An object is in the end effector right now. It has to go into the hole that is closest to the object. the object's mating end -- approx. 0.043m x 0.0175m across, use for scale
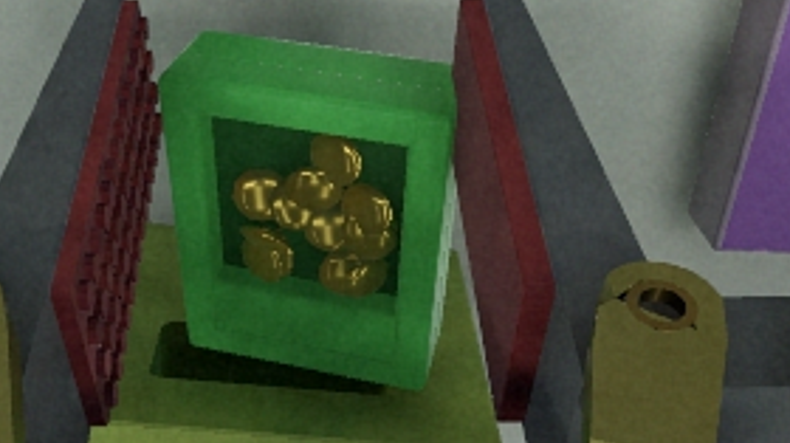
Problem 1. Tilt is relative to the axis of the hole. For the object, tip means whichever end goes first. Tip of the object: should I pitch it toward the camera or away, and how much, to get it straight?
Toward, 10°
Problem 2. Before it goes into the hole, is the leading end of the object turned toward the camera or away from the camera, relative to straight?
away
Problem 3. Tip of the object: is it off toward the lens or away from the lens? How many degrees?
Away from the lens, 10°
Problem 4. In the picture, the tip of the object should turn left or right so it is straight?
left
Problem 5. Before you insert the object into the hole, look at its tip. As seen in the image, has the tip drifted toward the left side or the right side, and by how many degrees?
The right side, 5 degrees
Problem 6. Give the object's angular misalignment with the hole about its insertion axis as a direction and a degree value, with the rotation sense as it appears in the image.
clockwise 15 deg
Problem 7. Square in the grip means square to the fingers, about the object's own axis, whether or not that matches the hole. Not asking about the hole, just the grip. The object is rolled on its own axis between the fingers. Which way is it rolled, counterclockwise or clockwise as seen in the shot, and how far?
Clockwise, 17°
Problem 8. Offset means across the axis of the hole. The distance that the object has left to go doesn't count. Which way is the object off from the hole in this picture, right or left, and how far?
Right, 7 mm
